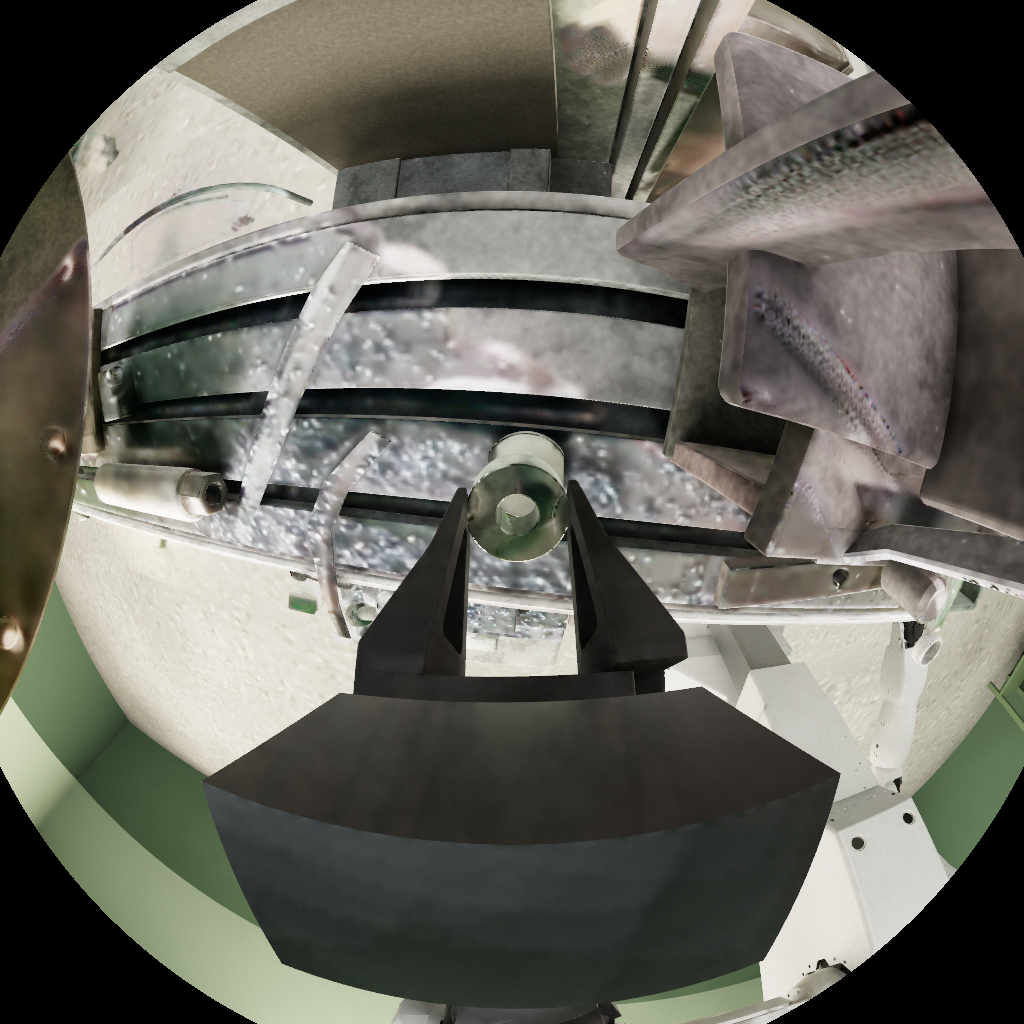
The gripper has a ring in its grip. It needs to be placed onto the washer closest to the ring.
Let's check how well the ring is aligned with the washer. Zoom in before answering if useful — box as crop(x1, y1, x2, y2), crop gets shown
crop(430, 390, 610, 570)
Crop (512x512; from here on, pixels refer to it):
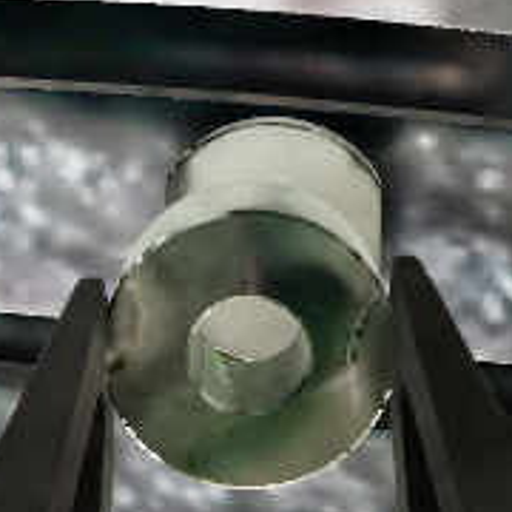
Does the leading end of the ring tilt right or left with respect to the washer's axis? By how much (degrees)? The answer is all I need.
5° left
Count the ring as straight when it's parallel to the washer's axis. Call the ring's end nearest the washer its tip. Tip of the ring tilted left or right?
Left
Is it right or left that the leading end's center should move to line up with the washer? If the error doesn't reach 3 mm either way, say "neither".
neither
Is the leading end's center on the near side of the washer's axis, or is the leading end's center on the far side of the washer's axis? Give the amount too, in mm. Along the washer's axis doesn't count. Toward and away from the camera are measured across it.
0.3 mm to the near side
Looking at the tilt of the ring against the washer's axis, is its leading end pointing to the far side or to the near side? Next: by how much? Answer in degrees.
3° to the far side
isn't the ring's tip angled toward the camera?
no
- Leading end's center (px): (249, 310)
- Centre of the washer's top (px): (272, 247)
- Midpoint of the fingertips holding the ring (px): (248, 291)
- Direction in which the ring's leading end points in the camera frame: [0.02, -0.33, 0.94]
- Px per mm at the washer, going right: 5.5
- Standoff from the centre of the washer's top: 36.7 mm
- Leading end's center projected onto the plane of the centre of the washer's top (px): (270, 245)
